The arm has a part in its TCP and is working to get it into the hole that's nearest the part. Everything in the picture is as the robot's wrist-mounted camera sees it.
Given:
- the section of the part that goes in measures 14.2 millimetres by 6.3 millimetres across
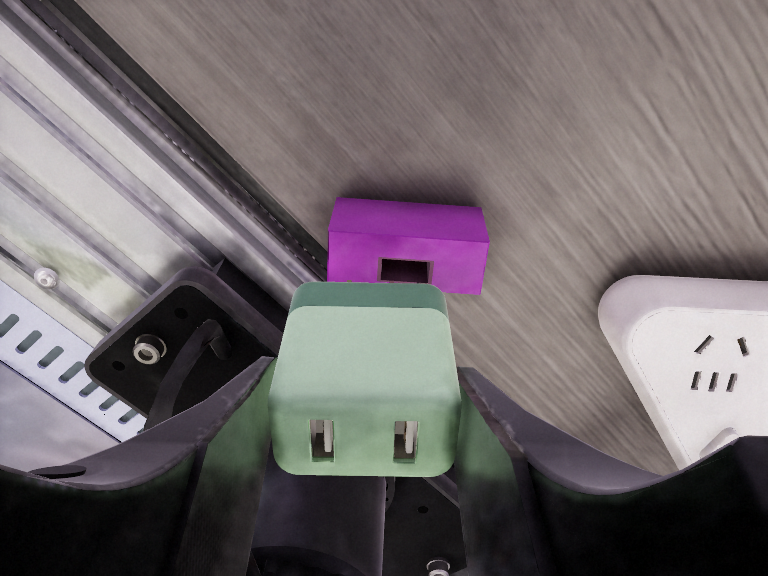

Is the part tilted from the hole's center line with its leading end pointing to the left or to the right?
left
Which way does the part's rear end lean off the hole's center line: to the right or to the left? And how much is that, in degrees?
right, 2 degrees
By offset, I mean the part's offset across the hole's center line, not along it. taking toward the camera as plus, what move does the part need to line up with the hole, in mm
-5 mm
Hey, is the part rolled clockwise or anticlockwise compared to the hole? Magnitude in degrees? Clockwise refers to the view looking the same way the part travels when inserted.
anticlockwise, 2 degrees
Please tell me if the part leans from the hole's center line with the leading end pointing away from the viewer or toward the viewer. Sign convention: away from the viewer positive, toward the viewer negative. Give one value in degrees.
-1
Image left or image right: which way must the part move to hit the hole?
Image right
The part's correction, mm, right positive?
11 mm
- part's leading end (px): (370, 287)
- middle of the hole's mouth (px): (405, 271)
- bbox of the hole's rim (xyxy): [380, 258, 430, 283]
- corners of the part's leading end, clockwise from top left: (346, 278), (394, 279), (393, 296), (347, 295)
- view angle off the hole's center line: 30 degrees
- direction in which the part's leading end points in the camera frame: [0.00, -0.54, 0.84]
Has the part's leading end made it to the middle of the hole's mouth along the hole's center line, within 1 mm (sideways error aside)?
no
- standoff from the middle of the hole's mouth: 20 mm
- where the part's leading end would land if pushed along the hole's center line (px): (373, 255)
